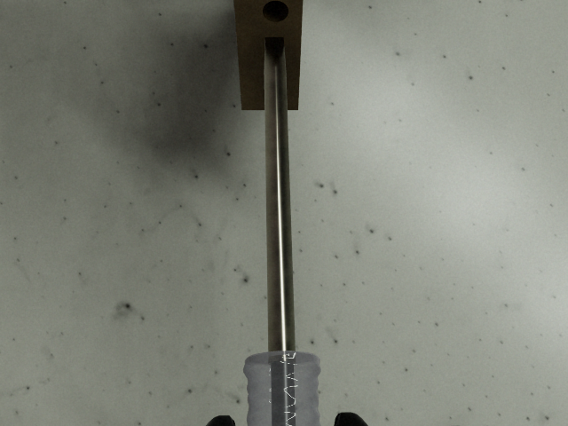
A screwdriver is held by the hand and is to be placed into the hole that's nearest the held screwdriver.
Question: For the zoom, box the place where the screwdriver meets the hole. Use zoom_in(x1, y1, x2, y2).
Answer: zoom_in(200, 0, 390, 190)
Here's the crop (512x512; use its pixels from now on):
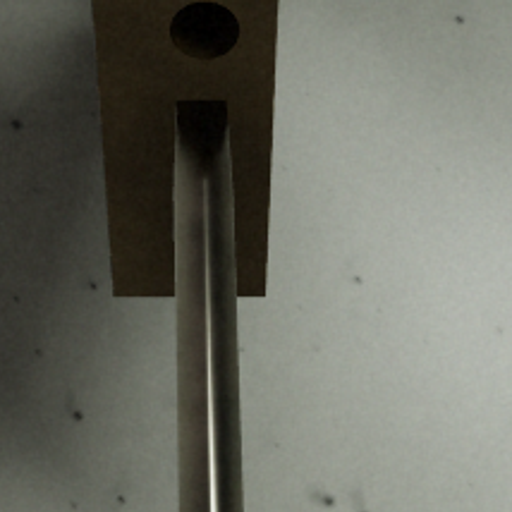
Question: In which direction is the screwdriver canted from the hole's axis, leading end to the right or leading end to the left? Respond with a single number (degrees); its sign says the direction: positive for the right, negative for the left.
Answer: -1
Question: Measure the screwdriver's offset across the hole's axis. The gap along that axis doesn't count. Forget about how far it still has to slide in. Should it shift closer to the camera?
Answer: Yes
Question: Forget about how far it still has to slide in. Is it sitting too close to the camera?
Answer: No
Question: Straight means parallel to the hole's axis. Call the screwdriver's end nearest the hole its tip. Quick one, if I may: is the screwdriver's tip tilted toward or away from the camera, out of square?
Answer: Toward
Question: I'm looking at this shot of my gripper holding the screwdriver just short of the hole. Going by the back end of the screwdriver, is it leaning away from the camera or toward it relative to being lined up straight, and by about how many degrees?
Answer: Away from the camera, 8°
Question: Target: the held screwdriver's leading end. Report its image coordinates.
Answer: (201, 102)
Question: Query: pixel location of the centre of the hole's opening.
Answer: (204, 31)
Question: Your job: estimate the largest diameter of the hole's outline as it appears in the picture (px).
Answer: 70 px
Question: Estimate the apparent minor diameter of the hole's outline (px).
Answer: 57 px
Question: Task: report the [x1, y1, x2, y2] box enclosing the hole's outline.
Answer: [169, 1, 239, 59]
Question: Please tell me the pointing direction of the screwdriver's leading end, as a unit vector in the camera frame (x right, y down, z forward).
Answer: [-0.03, -0.91, 0.42]
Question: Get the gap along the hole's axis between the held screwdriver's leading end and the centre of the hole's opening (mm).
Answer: 2.3 mm
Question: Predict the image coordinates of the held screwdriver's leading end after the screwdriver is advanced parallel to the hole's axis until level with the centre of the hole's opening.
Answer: (201, 83)
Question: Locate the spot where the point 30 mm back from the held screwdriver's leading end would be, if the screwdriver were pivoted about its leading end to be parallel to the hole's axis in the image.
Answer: (200, 382)
